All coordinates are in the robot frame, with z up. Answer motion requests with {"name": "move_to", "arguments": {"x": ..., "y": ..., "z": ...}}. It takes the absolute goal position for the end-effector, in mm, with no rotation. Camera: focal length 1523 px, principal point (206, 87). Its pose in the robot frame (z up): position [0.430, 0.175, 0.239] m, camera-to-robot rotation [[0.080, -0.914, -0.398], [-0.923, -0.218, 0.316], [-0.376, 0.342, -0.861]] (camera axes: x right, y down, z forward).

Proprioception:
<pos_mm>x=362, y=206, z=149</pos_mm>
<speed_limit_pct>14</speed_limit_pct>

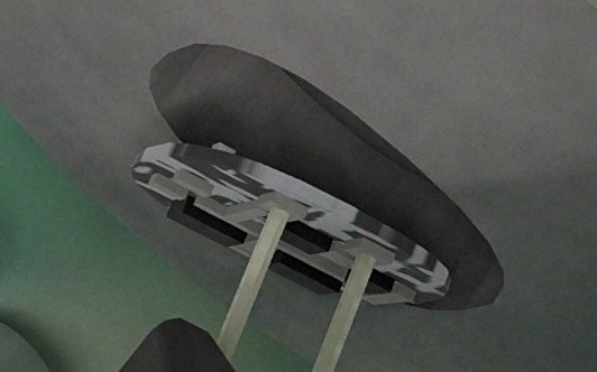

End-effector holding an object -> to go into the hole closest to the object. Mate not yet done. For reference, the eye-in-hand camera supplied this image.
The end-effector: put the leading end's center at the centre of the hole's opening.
{"name": "move_to", "arguments": {"x": 364, "y": 205, "z": 149}}
